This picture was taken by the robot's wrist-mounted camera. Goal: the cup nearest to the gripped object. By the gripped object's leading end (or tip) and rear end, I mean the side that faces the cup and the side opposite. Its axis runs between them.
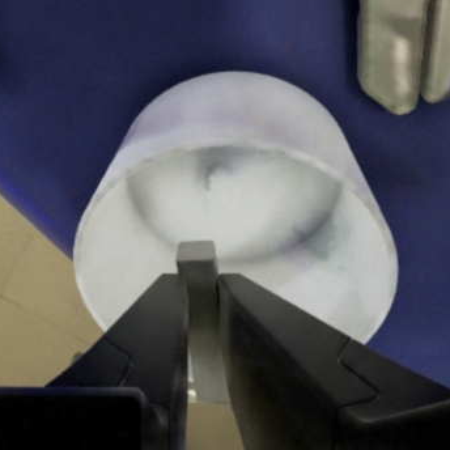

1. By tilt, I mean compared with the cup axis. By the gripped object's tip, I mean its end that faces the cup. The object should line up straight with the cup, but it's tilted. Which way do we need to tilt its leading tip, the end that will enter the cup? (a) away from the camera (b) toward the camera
b
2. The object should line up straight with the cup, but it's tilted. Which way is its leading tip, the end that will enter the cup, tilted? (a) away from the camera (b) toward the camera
a
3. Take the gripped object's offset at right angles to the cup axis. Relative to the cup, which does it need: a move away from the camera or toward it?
toward
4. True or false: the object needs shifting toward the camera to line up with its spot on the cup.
True
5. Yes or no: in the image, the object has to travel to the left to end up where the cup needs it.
No
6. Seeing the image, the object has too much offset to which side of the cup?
The left
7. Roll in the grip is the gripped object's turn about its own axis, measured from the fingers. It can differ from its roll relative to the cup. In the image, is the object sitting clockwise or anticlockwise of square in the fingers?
anticlockwise
